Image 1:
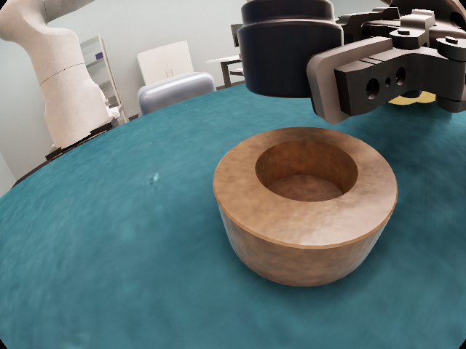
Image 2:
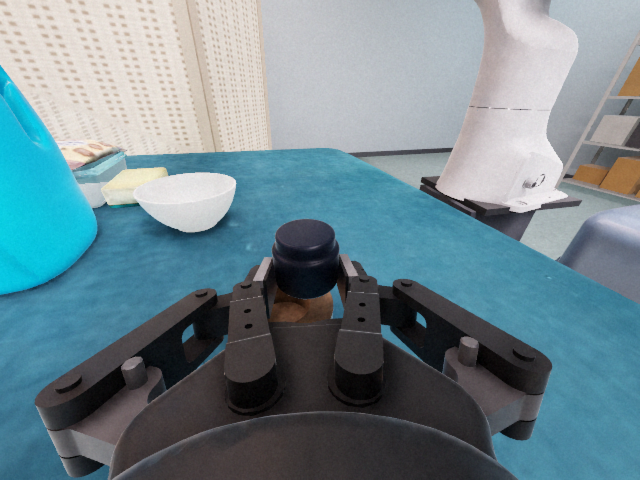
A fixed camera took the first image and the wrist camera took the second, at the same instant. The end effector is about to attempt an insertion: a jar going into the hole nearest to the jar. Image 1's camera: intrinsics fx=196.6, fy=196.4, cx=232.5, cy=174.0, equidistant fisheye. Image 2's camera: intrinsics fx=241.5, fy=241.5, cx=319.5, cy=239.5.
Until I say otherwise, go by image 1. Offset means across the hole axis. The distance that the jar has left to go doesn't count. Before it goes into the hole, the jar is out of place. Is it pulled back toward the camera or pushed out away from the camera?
Pushed out

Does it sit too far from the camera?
Yes.

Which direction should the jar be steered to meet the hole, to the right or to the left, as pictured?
It should be steered to the right.
